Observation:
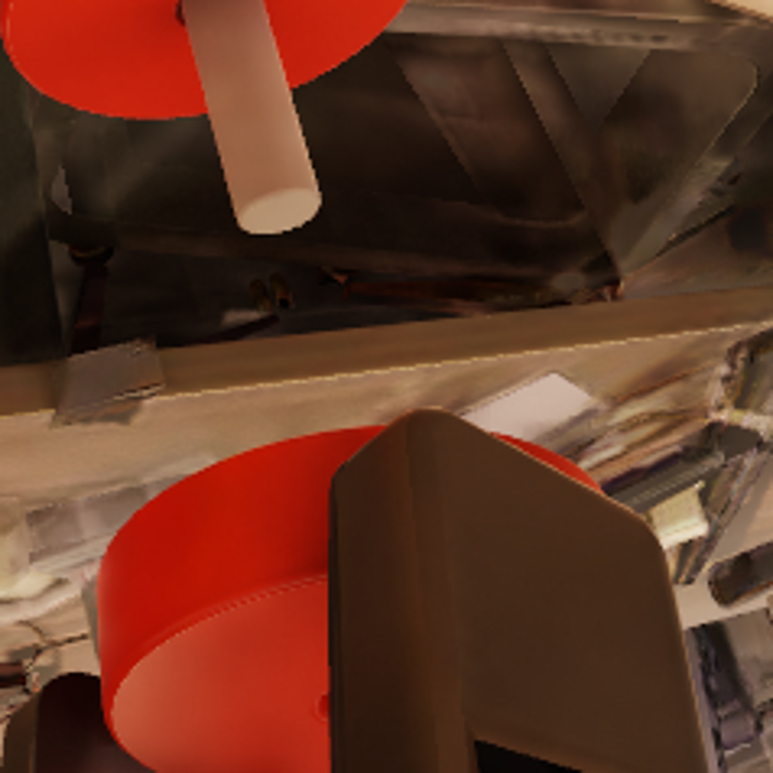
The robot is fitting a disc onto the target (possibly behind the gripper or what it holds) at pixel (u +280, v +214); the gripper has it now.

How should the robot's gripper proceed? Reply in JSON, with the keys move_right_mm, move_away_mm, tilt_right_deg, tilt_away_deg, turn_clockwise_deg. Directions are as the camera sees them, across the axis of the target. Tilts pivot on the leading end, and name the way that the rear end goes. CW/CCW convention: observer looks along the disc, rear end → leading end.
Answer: {"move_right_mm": 1.8, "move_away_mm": 2.0, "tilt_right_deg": 7, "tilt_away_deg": 16, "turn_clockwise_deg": 0}
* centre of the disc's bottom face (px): (357, 570)
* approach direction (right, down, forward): [-0.29, -0.89, 0.35]
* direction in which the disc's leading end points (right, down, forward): [-0.16, -0.78, 0.60]
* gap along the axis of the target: 29 mm
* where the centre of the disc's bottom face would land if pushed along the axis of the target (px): (255, 210)
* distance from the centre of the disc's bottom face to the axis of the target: 3 mm
